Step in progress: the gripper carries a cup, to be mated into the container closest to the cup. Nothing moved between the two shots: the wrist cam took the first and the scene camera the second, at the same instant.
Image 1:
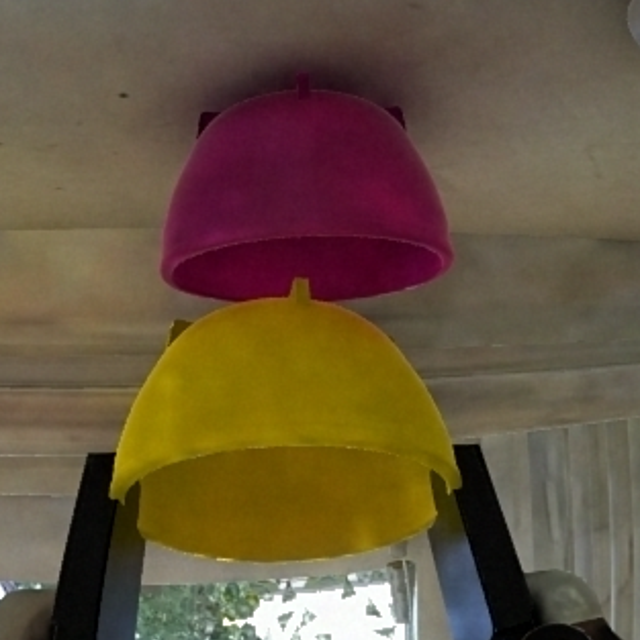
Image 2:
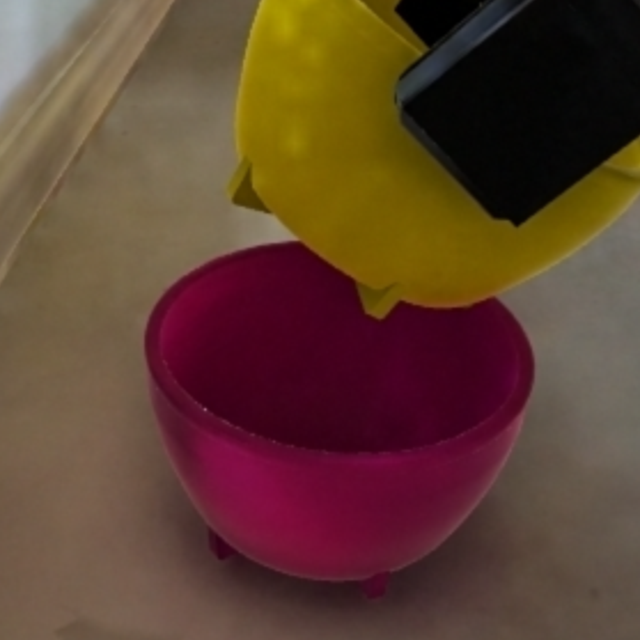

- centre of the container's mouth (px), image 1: (307, 276)
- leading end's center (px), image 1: (279, 351)
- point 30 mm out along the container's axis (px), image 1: (314, 426)
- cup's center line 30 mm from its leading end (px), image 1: (285, 493)
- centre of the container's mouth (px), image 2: (338, 334)
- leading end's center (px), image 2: (343, 229)
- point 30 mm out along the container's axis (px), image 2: (354, 156)
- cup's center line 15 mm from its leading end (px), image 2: (401, 151)
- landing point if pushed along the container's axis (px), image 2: (336, 312)
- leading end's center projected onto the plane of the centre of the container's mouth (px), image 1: (277, 277)
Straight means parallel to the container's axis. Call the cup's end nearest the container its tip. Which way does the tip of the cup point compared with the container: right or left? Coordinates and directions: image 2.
Left
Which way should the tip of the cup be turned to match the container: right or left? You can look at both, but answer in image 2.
Right
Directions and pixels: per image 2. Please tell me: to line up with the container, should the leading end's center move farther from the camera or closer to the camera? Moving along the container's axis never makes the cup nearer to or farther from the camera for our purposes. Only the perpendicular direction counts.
closer
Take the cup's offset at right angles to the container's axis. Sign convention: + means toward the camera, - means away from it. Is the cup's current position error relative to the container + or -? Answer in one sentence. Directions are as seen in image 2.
The error is -.
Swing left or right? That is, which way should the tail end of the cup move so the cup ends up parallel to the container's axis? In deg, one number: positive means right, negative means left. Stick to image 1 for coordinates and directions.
0
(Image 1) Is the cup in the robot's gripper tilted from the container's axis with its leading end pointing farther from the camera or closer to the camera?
farther
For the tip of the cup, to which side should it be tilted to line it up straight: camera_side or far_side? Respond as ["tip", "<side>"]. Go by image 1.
["tip", "camera_side"]
